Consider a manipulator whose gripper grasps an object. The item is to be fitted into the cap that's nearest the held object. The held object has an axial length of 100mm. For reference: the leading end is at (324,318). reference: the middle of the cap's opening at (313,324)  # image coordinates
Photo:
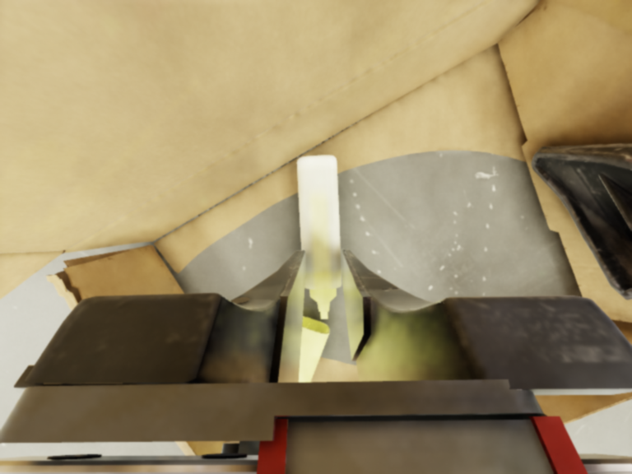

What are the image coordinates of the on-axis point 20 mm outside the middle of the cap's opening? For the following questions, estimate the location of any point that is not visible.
(322,298)
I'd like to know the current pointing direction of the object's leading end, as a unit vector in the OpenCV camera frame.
[0.05, 0.98, 0.17]
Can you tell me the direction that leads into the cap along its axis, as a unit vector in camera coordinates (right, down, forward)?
[-0.32, 0.93, 0.16]
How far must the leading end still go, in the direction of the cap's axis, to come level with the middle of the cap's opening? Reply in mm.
11.7 mm
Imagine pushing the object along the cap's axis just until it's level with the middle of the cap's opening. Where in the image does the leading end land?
(318,334)
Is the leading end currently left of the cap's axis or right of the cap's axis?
right
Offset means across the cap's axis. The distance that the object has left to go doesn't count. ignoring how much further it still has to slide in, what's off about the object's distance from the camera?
it's too close
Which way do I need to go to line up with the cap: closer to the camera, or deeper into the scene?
Deeper into the scene.
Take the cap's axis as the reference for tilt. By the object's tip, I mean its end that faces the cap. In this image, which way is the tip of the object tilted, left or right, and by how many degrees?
Right, 21 degrees
